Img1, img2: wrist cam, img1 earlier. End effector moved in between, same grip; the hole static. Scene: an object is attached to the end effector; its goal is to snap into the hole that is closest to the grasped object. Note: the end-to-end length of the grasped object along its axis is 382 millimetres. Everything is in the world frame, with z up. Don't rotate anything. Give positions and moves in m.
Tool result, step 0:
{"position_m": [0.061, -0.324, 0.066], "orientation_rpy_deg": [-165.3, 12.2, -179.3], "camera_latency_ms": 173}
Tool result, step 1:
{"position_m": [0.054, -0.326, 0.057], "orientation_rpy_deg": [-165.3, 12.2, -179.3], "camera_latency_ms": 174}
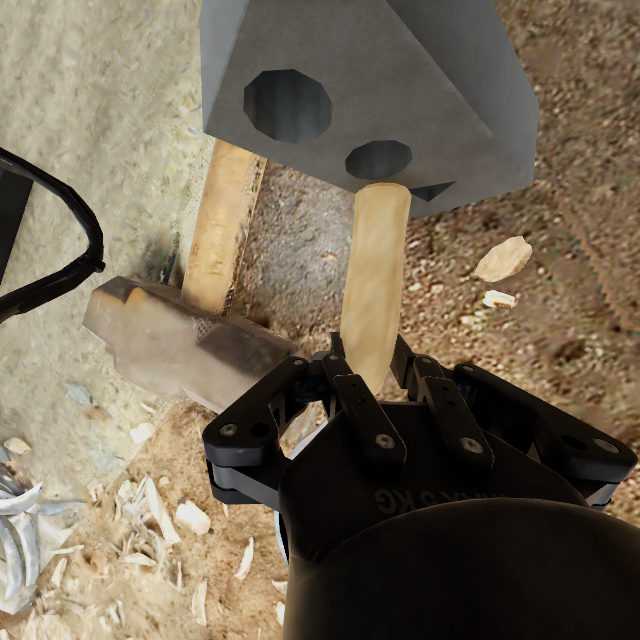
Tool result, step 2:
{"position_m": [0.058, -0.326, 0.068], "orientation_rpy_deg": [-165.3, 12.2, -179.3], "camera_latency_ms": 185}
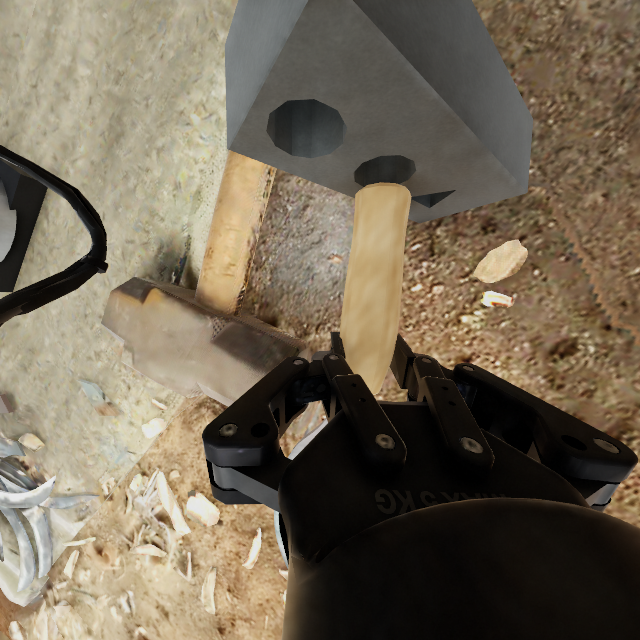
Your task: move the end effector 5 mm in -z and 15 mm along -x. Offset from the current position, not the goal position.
[-0.015, 0.000, -0.005]
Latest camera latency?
185 ms
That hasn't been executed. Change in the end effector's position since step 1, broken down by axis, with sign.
[0.004, 0.000, 0.011]
